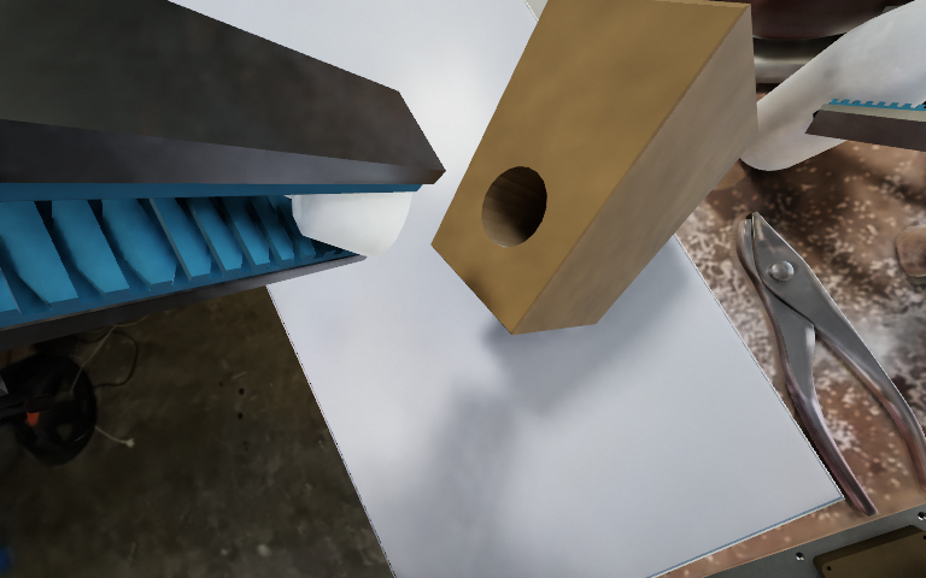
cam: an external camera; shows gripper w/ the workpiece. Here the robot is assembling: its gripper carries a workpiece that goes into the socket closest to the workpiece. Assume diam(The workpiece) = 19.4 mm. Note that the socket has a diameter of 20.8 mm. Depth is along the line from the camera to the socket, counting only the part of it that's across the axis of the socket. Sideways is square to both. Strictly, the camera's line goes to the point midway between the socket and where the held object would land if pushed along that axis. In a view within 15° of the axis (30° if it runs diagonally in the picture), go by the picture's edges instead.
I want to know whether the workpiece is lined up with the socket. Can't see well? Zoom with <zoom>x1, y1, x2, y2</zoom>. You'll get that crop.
<zoom>320, 70, 650, 400</zoom>
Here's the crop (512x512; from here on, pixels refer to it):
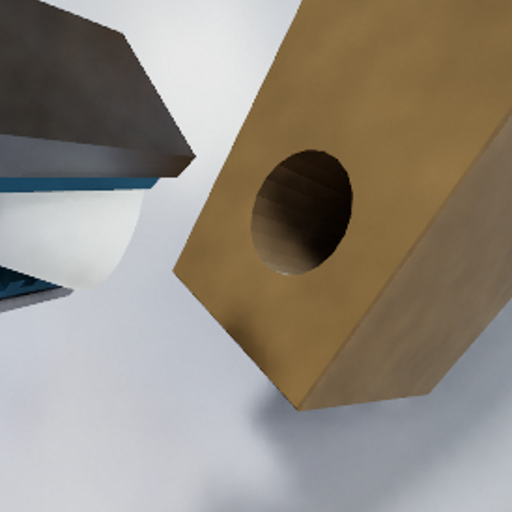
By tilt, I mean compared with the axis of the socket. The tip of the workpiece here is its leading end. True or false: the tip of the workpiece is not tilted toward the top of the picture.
True
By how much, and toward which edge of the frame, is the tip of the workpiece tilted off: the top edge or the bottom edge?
8° toward the bottom edge
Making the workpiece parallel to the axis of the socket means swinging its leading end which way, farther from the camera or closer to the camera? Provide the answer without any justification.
Farther
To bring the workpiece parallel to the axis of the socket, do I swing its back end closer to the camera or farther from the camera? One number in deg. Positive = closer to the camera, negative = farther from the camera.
8
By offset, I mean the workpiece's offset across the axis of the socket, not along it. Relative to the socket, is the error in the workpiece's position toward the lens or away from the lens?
Away from the lens
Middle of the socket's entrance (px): [297, 213]
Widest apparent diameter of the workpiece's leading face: 151 px
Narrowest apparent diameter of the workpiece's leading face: 58 px
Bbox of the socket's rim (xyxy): [251, 149, 352, 274]
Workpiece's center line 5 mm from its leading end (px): [67, 204]
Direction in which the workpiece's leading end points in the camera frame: [0.74, 0.22, 0.63]
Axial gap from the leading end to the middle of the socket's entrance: 3.31 cm
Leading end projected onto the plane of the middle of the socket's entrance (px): [268, 258]
